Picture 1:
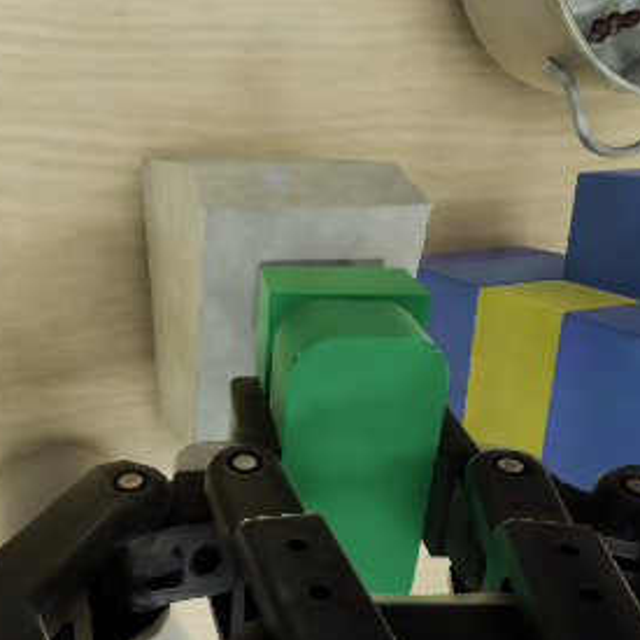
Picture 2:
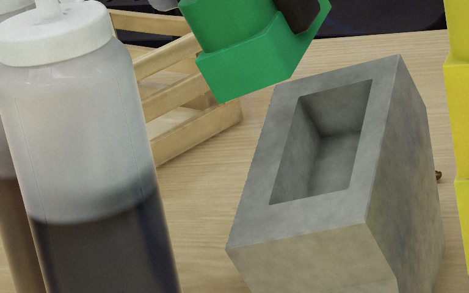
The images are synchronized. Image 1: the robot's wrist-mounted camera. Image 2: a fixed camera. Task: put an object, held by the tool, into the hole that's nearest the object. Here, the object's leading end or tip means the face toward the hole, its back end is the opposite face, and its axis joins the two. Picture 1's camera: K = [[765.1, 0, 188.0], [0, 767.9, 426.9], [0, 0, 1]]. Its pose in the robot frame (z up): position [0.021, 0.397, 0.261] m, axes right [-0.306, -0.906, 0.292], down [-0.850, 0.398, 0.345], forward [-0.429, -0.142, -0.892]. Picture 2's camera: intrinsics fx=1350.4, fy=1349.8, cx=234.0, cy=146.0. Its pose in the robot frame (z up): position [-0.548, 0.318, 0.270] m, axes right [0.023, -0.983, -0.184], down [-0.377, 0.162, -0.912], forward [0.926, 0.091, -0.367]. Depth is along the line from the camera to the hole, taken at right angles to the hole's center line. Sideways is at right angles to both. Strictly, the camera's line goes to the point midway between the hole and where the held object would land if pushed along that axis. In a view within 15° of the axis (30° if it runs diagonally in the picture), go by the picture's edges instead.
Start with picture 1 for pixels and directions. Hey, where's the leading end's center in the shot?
(320, 402)

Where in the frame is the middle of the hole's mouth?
(305, 366)

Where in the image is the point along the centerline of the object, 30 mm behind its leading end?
(345, 467)

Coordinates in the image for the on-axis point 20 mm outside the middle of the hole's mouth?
(323, 410)

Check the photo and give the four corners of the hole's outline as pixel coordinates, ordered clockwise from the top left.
(256, 260), (385, 257), (345, 453), (238, 458)

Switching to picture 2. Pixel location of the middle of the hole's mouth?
(322, 140)

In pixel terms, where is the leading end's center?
(277, 53)

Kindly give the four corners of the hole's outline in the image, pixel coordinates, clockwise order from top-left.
(298, 96), (373, 78), (348, 188), (267, 205)

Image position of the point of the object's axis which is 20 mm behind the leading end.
(252, 8)

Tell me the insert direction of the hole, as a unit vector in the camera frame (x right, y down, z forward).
[0.44, 0.73, 0.53]

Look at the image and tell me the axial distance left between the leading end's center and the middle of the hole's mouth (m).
0.0345 m

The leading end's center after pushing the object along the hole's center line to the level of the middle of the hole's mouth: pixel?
(313, 120)

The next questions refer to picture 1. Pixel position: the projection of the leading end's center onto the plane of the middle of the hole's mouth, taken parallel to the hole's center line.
(289, 324)

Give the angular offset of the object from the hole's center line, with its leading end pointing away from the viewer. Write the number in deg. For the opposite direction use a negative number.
13

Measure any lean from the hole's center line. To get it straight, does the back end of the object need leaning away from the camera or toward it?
Away from the camera

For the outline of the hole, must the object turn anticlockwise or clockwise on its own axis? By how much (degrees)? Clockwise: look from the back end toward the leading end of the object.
0 degrees

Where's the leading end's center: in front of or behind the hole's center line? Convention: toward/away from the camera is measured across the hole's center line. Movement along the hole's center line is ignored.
in front

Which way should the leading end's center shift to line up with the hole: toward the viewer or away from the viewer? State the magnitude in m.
away, 0.0150 m

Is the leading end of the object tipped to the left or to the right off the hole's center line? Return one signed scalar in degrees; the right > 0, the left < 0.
1

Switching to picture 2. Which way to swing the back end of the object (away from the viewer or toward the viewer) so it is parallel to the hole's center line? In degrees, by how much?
toward, 13 degrees

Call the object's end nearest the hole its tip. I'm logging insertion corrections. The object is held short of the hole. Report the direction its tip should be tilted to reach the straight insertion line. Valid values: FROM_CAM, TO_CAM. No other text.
FROM_CAM
